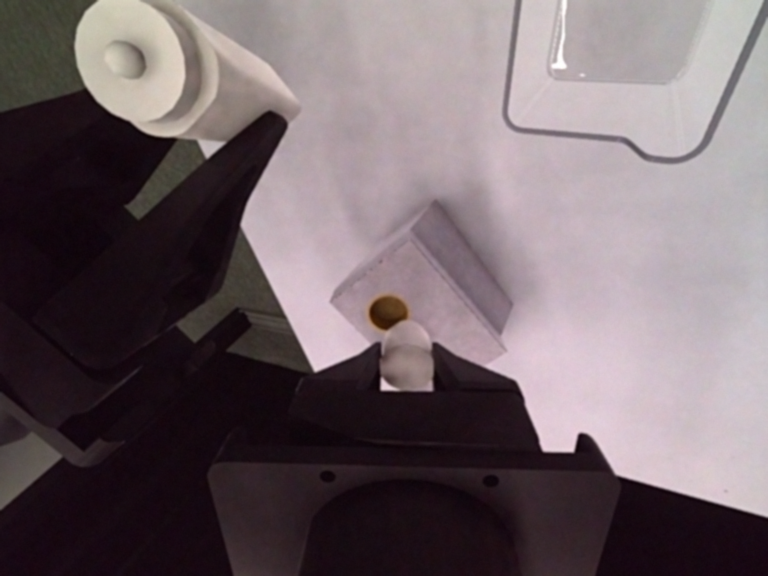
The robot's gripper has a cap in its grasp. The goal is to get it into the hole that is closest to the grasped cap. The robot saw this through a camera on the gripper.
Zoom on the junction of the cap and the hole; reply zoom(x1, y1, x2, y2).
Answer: zoom(360, 260, 480, 380)
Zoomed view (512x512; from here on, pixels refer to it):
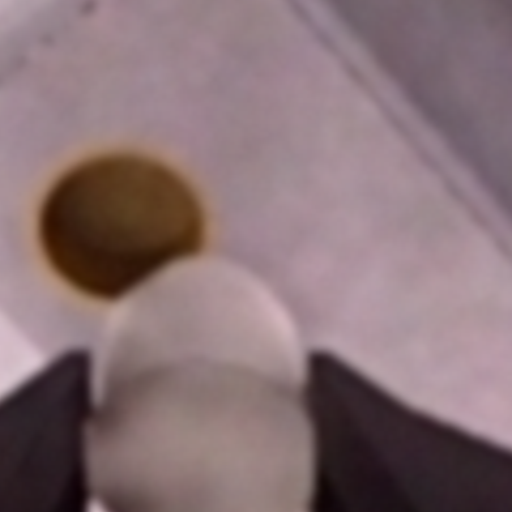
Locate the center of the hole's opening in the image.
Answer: (121, 229)
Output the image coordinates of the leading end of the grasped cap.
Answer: (200, 342)
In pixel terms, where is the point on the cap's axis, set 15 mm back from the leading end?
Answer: (200, 407)
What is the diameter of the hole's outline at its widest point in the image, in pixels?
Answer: 167
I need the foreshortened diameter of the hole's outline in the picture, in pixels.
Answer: 147
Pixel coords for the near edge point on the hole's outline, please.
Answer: (123, 154)
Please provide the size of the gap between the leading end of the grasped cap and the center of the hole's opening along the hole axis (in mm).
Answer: 37.7
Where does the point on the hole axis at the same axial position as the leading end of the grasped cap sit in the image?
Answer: (109, 365)
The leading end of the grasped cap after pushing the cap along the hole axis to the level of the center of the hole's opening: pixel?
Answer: (199, 208)
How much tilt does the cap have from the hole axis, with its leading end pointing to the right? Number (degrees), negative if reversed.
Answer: 0
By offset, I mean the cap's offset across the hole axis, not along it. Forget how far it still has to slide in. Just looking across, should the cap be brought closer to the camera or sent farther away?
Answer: farther away
